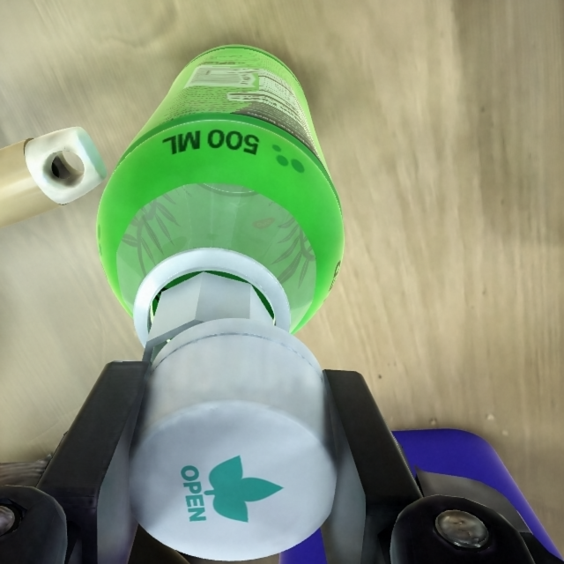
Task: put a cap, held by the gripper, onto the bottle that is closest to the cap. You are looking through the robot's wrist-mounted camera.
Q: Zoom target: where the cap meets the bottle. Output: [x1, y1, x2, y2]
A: [90, 220, 420, 550]
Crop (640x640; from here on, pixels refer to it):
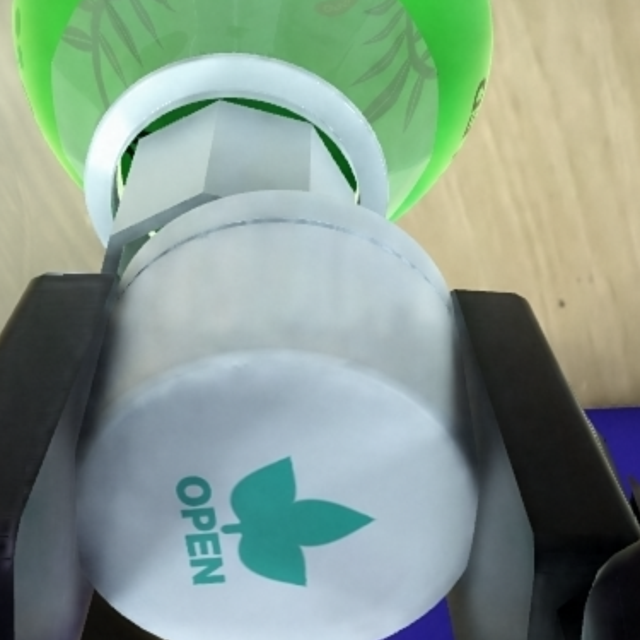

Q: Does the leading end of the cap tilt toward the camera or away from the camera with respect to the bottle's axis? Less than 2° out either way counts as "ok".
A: ok

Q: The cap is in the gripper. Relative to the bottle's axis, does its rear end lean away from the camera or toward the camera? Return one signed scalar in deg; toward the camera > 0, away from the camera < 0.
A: 1

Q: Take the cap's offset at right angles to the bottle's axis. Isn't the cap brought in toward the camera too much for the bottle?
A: Yes

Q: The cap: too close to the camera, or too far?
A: Too close

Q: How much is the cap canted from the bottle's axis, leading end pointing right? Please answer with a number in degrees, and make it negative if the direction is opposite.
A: 0

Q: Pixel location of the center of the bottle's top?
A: [222, 306]

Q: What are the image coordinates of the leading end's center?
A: [284, 337]

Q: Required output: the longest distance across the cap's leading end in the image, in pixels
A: 345 px

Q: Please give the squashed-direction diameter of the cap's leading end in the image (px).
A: 277 px

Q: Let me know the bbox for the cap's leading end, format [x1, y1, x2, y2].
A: [111, 187, 456, 466]

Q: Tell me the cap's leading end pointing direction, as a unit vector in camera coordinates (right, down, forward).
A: [-0.03, -0.46, 0.89]

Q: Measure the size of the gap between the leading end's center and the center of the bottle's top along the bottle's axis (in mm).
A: 6 mm

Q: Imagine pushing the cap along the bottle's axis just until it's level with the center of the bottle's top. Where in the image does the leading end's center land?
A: [287, 291]
